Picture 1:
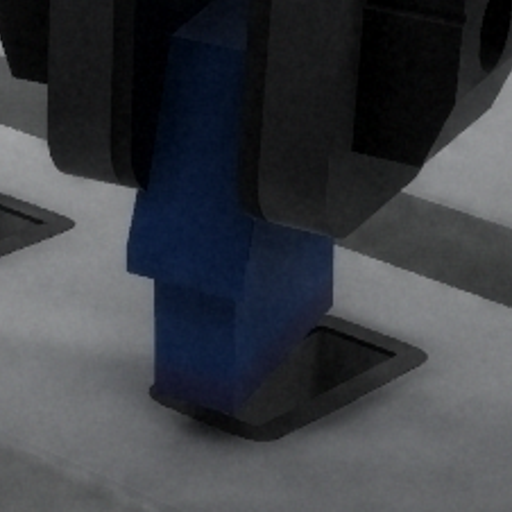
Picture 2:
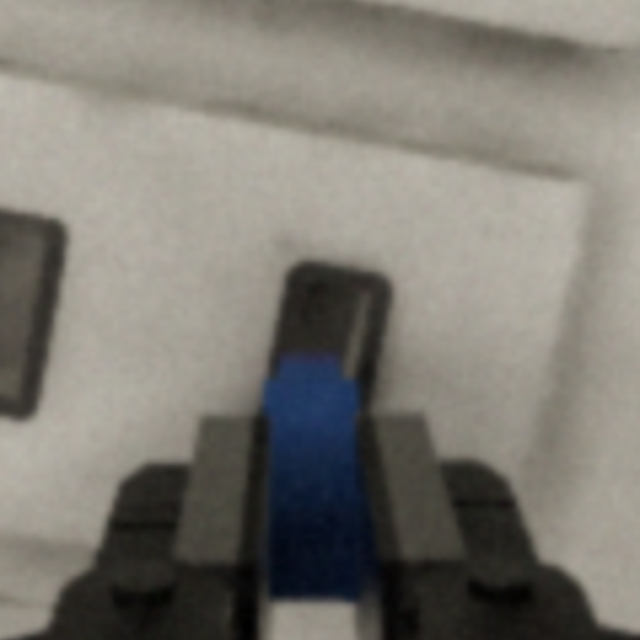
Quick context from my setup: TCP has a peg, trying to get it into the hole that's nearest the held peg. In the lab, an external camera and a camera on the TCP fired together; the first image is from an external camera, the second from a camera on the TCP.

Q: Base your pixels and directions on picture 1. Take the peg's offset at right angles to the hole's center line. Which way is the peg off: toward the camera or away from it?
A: Toward the camera, 4.6 mm.
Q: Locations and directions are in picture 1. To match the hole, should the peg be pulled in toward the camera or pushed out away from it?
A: Pushed out
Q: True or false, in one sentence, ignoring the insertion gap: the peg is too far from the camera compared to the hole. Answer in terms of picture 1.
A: False, it is not too far from the camera.
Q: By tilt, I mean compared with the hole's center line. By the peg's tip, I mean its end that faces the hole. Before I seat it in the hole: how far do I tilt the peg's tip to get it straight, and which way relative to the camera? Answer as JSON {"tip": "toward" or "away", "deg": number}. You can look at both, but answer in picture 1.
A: {"tip": "toward", "deg": 6}
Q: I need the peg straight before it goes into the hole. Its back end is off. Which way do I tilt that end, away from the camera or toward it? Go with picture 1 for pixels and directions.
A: Away from the camera.
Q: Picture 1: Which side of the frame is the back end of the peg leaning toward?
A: Left
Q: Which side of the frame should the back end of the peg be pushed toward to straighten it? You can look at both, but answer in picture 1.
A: Right
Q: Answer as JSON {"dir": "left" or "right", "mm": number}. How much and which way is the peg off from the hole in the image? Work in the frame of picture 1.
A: {"dir": "left", "mm": 3.5}
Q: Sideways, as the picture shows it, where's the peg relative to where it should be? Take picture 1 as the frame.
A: Too far left
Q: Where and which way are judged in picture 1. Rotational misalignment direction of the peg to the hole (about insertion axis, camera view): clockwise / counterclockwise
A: counterclockwise
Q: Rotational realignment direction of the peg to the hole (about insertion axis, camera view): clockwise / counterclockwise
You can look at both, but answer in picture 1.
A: clockwise
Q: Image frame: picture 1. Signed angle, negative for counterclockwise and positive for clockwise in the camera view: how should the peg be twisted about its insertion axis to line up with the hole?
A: 11°
